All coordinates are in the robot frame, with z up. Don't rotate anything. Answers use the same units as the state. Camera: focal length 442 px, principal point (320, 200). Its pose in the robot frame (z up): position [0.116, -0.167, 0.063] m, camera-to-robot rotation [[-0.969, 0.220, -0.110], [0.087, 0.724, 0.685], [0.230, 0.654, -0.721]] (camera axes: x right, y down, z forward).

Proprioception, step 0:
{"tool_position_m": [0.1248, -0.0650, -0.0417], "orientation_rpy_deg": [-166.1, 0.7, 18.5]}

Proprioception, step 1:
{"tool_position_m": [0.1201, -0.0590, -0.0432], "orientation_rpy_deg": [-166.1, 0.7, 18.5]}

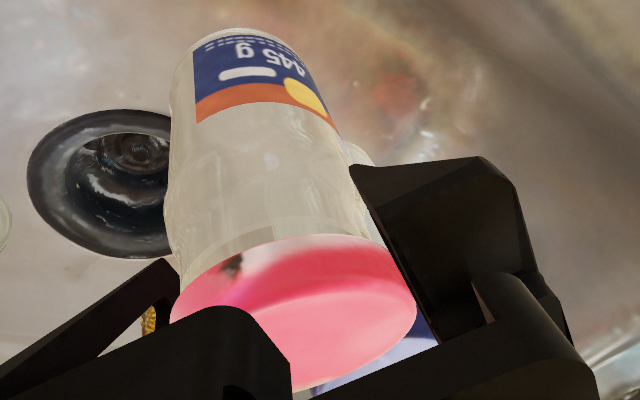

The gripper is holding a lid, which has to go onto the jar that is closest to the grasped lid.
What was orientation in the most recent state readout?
[-166.1, 0.7, 18.5]
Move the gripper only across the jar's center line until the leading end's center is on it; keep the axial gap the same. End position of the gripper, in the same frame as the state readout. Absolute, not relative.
[0.1204, -0.0590, -0.0432]
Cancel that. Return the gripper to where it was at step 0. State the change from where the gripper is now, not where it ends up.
[0.0047, -0.0060, 0.0015]
